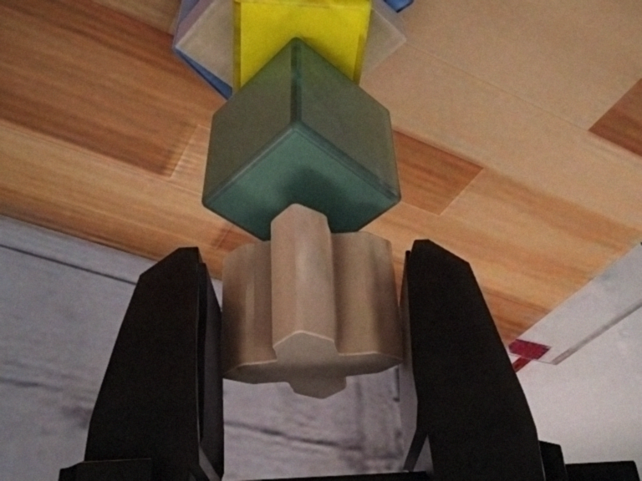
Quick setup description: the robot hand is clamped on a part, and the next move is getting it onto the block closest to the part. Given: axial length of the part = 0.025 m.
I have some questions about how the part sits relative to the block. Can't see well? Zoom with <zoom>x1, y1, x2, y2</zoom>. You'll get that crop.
<zoom>100, 50, 490, 440</zoom>
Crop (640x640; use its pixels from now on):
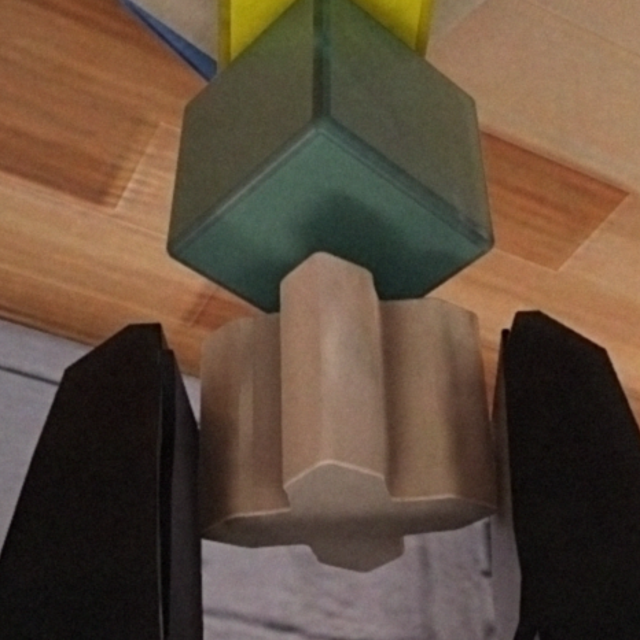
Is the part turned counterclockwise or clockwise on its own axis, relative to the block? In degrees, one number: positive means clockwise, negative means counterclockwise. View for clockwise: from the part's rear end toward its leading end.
-6
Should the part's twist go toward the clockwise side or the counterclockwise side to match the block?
clockwise
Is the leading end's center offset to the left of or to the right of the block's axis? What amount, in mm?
0.9 mm right
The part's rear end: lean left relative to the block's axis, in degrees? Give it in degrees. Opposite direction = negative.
-1
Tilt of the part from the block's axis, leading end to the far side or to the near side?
near side
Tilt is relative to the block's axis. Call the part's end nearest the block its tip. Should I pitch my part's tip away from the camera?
Yes.
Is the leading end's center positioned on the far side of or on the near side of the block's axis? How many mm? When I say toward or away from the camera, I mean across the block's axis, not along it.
5.1 mm to the far side
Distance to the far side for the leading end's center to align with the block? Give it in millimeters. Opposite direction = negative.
-5.1
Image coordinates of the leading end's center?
(339,327)
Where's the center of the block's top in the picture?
(331,254)
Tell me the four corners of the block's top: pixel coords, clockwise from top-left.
(160,259), (320,119), (501,248), (339,362)
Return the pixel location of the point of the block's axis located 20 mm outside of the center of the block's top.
(332,382)
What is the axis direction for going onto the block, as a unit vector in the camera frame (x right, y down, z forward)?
[-0.03, -0.74, 0.67]
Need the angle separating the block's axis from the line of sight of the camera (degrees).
45
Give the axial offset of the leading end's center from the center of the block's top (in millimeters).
7.4
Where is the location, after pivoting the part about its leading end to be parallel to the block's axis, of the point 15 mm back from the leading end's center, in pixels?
(341,428)
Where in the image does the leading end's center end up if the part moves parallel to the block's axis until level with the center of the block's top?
(338,283)
